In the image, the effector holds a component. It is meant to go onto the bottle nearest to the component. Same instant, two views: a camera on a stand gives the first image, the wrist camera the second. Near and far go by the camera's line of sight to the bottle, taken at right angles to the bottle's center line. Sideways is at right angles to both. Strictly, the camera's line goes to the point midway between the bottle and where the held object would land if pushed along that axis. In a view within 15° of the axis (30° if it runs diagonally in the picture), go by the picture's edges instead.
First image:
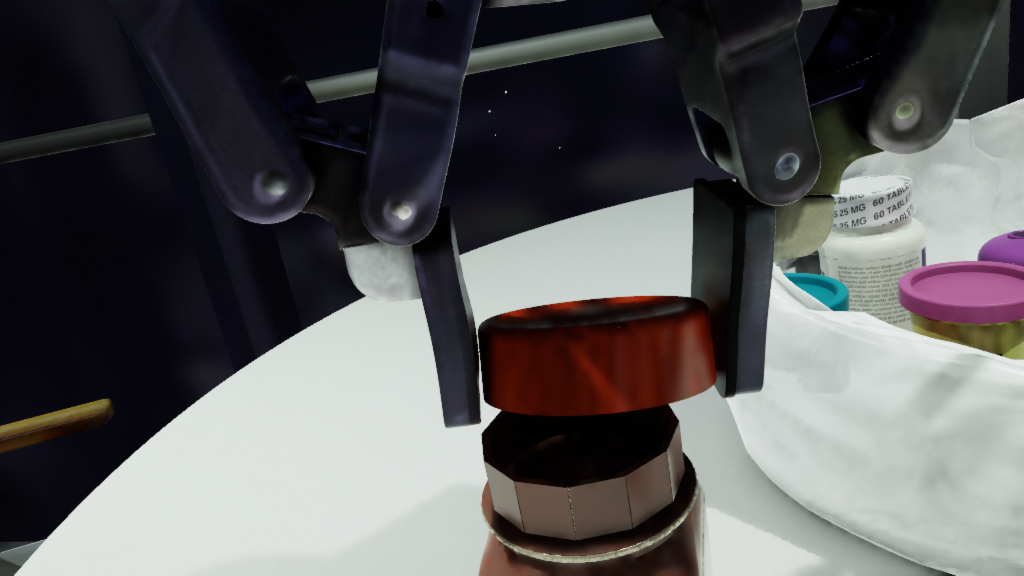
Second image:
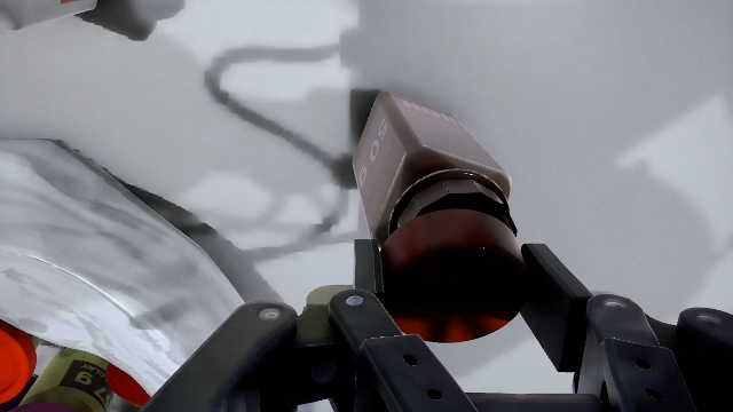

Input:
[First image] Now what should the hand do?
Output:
Tilt the component's rear end 4° left and 13° towards the camera, pivoting on its leading end. Move the component 5.2 mm left and 2.8 mm towards the camera. Then slide it straight on.
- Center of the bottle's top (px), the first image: [577, 426]
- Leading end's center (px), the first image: [597, 385]
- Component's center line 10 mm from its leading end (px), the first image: [592, 333]
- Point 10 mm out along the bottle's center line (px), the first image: [568, 379]
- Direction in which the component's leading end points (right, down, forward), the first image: [0.10, 0.99, 0.09]
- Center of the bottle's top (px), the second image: [459, 245]
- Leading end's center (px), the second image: [447, 263]
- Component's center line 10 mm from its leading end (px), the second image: [452, 287]
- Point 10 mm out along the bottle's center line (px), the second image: [468, 262]
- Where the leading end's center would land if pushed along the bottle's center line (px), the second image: [442, 252]
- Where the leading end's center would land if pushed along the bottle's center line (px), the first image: [602, 415]
